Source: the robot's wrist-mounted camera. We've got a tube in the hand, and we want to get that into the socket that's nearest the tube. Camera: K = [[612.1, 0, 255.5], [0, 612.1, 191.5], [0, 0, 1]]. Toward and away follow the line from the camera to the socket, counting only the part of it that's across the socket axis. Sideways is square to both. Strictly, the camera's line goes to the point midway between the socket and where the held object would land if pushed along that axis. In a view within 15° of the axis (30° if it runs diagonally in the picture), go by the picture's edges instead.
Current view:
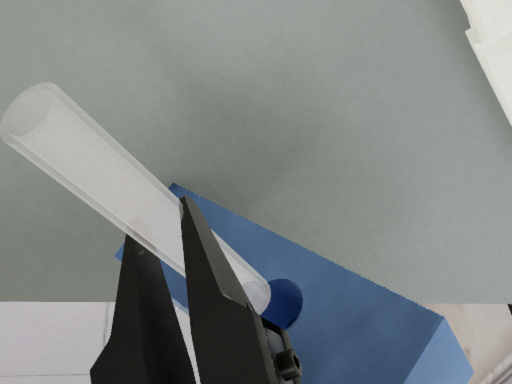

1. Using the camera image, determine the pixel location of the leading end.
(249, 297)
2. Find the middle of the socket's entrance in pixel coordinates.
(275, 305)
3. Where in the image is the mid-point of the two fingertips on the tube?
(166, 205)
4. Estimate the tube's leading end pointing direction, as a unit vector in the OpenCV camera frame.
[0.42, 0.49, 0.76]
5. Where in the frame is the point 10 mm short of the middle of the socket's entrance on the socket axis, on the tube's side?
(260, 290)
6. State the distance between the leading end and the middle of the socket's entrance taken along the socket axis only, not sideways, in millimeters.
11.6
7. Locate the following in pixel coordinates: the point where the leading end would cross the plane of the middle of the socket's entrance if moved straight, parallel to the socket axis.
(267, 314)
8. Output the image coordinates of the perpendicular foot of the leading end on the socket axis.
(258, 287)
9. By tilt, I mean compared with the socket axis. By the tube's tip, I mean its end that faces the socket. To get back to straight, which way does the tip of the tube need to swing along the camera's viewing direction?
Toward the camera
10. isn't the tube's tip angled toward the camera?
no
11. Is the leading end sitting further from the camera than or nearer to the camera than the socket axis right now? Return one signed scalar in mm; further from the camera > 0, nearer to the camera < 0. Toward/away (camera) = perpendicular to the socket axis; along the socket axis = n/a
-0.3
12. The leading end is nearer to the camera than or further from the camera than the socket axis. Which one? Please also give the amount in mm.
0.3 mm nearer
